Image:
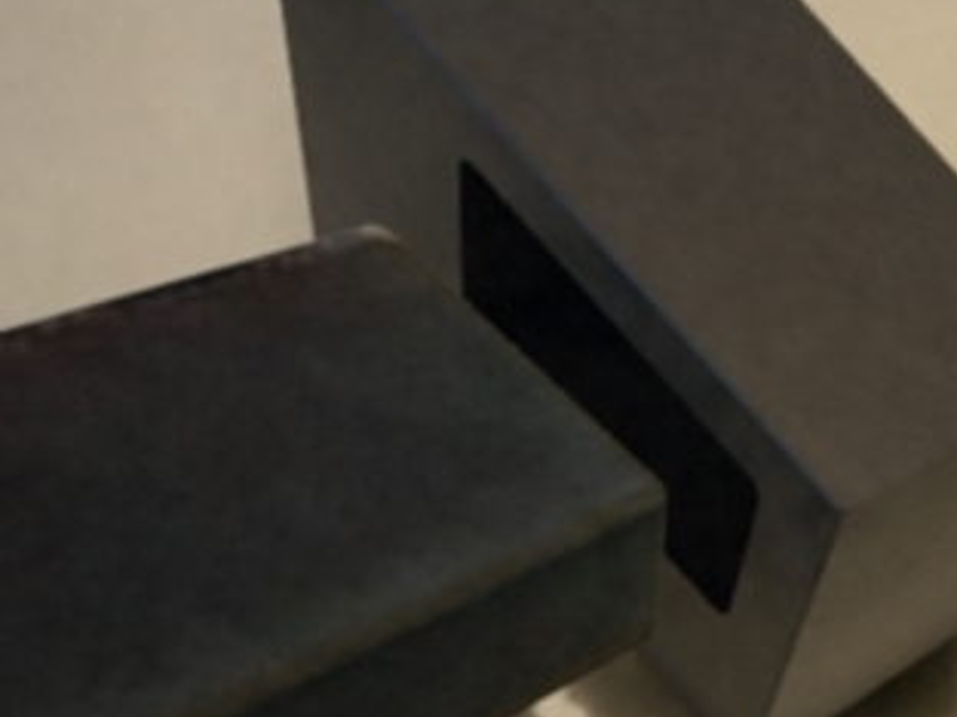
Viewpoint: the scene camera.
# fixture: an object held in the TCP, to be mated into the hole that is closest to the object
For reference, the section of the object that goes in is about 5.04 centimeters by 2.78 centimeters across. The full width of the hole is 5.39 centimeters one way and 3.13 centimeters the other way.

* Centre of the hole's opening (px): (602, 402)
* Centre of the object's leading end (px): (530, 434)
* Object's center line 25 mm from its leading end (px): (338, 515)
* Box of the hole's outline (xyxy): [458, 148, 763, 621]
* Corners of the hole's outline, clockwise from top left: (458, 148), (763, 489), (726, 621), (462, 328)
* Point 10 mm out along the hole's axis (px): (533, 433)
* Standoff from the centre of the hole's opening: 1.04 cm
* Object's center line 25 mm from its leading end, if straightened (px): (336, 521)
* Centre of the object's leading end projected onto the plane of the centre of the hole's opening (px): (602, 401)

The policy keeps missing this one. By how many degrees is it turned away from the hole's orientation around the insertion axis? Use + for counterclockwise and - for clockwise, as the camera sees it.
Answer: 9°

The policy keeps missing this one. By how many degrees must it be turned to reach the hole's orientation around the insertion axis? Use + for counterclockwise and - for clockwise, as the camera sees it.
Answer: -9°

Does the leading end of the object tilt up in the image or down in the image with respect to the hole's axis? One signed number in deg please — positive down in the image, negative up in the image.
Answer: 1

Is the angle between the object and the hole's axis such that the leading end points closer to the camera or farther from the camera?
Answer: Farther

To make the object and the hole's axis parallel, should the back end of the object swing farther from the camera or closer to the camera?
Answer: Farther

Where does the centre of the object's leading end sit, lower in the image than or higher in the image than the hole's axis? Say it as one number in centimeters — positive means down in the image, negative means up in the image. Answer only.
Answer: -0.01
